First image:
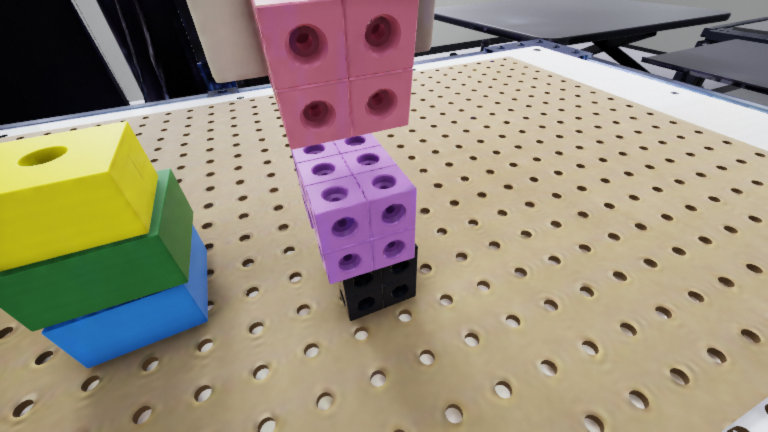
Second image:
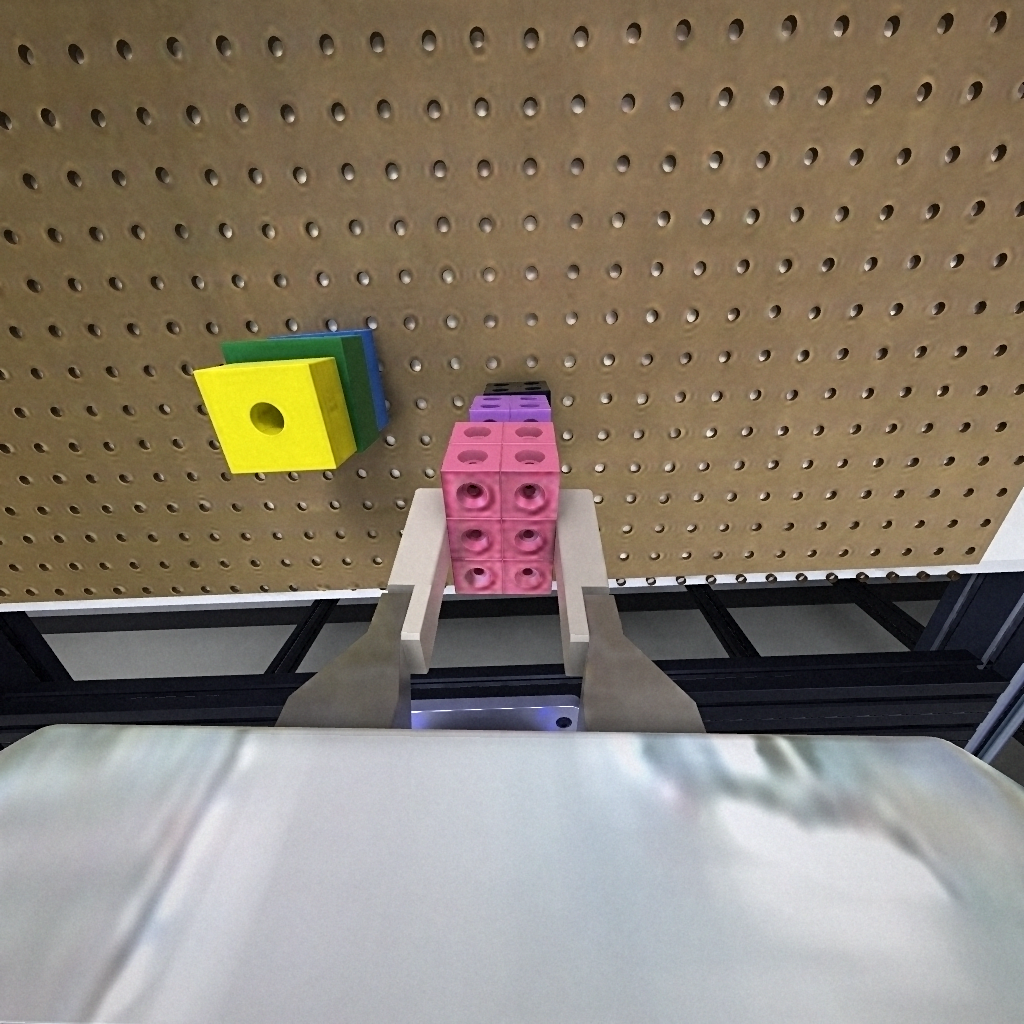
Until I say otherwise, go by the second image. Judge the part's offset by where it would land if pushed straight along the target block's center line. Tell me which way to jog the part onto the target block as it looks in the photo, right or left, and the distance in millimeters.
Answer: Right, 2.5 millimeters

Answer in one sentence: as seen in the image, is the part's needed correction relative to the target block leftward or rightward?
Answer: Its needed correction is rightward.

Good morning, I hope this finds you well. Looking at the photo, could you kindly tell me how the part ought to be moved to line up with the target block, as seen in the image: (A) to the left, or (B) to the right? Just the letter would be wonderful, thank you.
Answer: B

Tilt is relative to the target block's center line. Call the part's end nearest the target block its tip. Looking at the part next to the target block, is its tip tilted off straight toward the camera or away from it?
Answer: Its tip is tilted off toward the camera.

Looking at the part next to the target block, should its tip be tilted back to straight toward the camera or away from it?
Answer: Its tip should be tilted back away from the camera.

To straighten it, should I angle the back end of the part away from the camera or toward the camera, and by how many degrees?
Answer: Toward the camera, 10 degrees

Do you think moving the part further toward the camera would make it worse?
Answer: Yes
